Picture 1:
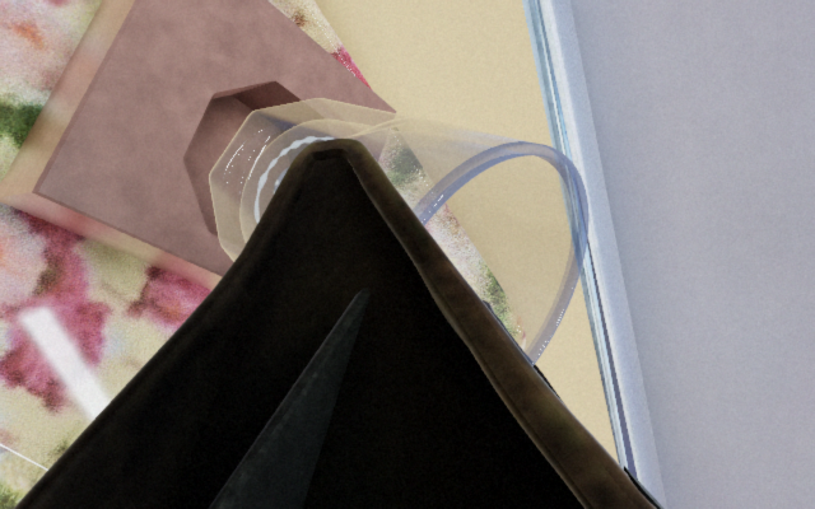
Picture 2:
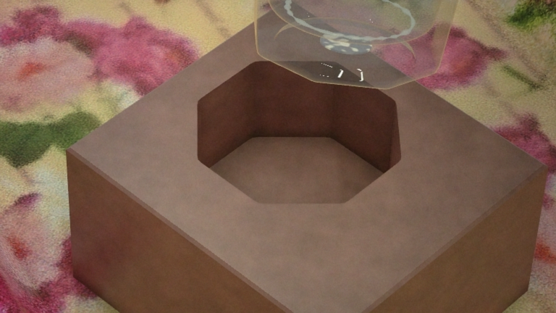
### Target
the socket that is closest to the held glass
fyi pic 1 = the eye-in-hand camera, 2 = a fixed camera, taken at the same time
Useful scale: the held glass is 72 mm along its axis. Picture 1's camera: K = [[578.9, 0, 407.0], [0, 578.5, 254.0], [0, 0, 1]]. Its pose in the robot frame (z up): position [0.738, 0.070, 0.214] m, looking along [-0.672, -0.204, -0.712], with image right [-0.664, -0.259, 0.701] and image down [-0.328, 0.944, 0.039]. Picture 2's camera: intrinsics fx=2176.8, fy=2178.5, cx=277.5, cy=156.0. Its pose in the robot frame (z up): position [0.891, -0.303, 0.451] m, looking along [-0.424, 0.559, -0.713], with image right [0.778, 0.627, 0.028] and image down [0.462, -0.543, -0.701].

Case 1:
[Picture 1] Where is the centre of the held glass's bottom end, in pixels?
[290, 185]
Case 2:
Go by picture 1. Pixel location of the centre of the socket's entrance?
[271, 171]
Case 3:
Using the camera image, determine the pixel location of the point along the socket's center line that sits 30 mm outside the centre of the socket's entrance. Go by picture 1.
[329, 164]
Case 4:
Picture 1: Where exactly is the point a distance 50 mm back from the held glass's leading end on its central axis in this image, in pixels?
[413, 260]
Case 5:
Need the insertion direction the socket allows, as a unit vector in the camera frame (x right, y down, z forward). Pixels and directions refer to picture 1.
[-0.70, -0.04, 0.71]
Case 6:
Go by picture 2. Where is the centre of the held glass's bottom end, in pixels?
[344, 52]
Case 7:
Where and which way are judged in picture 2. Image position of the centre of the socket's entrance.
[298, 130]
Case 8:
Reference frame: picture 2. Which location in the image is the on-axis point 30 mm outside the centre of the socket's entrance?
[302, 44]
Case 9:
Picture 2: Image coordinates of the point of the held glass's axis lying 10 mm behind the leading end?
[350, 15]
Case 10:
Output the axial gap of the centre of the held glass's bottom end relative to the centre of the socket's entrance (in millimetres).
25.0 mm
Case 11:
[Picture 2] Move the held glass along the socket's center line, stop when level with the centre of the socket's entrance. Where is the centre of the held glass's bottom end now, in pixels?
[339, 122]
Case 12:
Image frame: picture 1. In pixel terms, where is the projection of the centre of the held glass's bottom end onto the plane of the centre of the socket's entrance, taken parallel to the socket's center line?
[244, 189]
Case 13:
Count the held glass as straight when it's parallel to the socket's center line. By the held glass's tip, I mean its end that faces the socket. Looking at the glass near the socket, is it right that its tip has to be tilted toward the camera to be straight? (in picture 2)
No
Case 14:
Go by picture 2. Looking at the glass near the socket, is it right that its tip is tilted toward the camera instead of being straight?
Yes
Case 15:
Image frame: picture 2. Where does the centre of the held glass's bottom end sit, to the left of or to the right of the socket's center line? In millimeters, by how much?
right, 10.7 mm
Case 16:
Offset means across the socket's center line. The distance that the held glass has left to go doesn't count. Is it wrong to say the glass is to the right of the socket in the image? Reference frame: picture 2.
No
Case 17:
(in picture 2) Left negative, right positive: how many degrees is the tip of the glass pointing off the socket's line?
-5°
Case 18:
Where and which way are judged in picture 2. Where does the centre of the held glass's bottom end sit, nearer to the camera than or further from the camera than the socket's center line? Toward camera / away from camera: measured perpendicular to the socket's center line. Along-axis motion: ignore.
further
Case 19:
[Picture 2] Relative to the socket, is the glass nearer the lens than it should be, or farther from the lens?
Farther
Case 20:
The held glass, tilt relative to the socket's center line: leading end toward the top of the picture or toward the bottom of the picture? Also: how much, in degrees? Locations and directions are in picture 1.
up, 21°
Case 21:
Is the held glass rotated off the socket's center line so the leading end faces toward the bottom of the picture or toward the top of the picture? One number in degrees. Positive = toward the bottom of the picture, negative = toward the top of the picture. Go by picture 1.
-21
